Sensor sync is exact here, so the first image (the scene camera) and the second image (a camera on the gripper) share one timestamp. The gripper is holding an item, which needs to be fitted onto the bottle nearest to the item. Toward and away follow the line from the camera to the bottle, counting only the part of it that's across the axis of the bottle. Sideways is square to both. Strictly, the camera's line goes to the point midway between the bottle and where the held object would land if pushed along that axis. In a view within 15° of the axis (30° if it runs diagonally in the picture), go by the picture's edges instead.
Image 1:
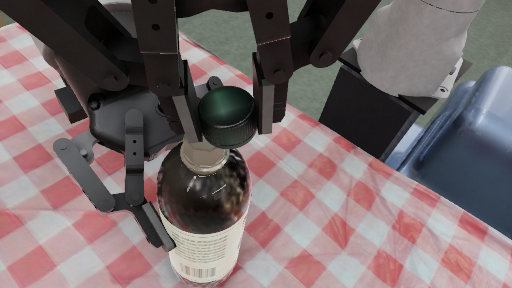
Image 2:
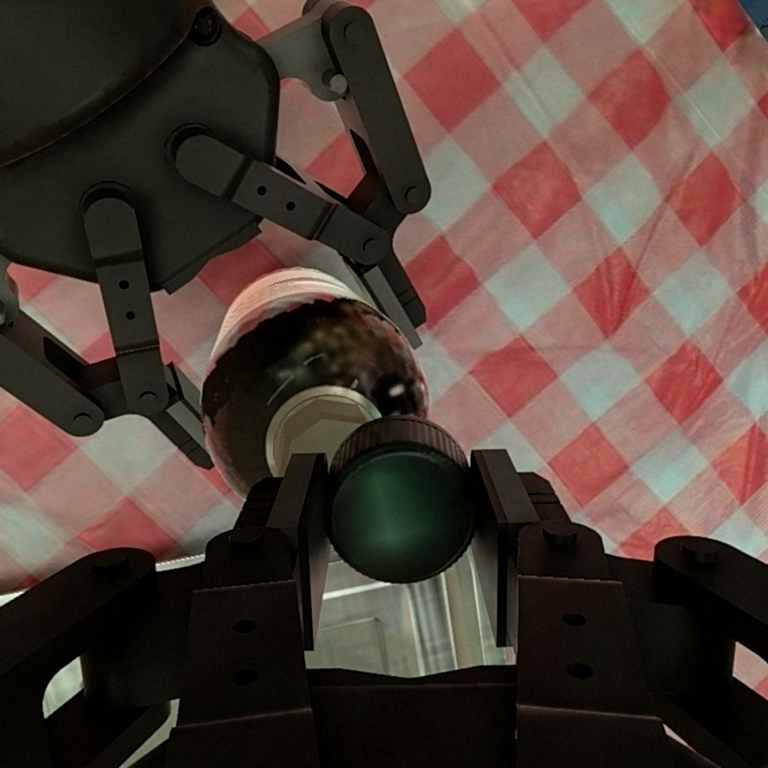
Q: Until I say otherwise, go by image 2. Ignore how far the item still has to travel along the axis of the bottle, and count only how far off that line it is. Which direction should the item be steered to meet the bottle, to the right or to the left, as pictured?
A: It should be steered to the left.
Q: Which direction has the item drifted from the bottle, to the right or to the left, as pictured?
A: It has drifted to the right.
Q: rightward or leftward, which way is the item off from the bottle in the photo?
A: rightward
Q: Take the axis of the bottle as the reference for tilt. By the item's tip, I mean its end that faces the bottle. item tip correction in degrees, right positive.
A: -9.7
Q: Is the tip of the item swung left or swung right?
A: It's swung right.
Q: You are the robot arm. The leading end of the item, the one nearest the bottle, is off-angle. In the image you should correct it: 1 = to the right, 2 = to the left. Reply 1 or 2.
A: 2
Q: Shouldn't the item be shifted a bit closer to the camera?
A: Yes
